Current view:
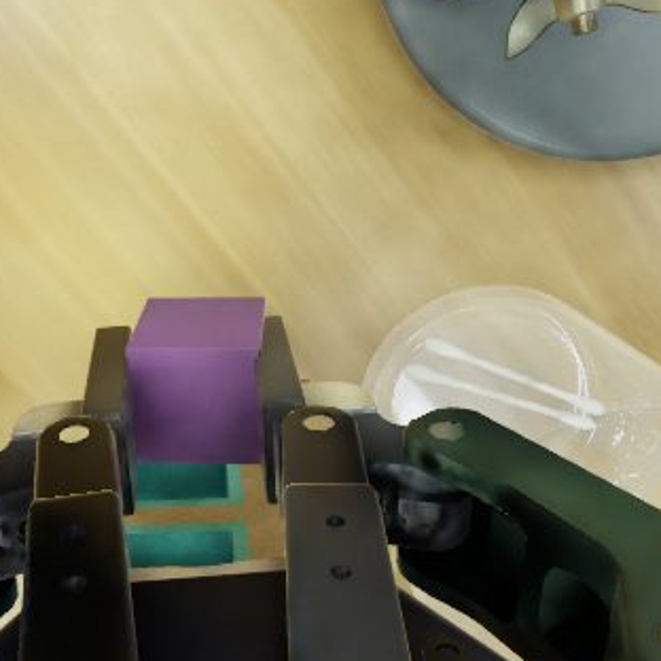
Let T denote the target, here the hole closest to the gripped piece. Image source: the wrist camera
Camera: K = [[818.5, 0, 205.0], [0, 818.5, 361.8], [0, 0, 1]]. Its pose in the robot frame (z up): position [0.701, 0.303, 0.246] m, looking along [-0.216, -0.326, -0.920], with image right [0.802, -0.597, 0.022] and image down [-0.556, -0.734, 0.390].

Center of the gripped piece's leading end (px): (205, 430)
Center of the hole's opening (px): (171, 569)
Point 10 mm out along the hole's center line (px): (169, 531)
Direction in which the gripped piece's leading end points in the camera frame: [0.05, 0.89, 0.45]
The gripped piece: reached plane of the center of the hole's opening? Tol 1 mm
No
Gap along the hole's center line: 30 mm
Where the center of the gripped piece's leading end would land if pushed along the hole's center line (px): (209, 549)
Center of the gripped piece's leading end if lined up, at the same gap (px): (164, 447)
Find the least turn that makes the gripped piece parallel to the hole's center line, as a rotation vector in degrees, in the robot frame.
[-3, 2, -1]
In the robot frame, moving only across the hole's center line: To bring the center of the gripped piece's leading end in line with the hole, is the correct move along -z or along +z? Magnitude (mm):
7 mm +z
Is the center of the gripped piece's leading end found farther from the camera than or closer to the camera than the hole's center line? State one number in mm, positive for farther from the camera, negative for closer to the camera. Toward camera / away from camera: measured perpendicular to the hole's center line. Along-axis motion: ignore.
7
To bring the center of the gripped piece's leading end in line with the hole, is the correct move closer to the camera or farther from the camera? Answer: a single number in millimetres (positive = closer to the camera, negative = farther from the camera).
7
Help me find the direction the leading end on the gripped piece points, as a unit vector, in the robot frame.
[-0.56, -0.83, -0.07]
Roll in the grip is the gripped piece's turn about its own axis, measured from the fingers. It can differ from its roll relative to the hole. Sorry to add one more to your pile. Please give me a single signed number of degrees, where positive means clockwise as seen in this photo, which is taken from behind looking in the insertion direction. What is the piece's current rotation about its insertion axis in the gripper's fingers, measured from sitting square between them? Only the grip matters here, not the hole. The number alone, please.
9
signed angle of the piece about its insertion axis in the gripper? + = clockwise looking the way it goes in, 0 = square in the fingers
+9°
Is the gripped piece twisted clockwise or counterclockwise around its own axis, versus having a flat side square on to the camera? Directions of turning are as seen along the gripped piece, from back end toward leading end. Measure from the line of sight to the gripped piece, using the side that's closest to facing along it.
Clockwise
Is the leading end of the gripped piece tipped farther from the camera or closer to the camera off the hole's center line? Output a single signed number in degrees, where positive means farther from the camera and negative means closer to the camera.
4
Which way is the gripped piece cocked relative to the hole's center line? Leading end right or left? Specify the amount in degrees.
1° right
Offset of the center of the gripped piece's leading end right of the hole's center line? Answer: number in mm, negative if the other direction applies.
9
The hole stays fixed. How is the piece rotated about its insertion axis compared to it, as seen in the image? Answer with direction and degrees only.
clockwise 8 degrees
